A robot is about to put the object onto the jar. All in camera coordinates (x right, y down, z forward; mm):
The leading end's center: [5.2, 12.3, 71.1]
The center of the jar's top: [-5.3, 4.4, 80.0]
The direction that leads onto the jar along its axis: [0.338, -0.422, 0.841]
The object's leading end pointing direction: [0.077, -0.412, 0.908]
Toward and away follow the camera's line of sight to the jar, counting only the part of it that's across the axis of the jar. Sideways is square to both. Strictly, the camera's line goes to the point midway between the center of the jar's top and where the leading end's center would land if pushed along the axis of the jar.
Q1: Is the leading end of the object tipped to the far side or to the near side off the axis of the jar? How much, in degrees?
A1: Far side, 9.3 deg

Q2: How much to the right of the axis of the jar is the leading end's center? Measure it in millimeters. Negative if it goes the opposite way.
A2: 13.6

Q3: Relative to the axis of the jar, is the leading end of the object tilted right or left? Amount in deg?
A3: Left, 12.5 deg
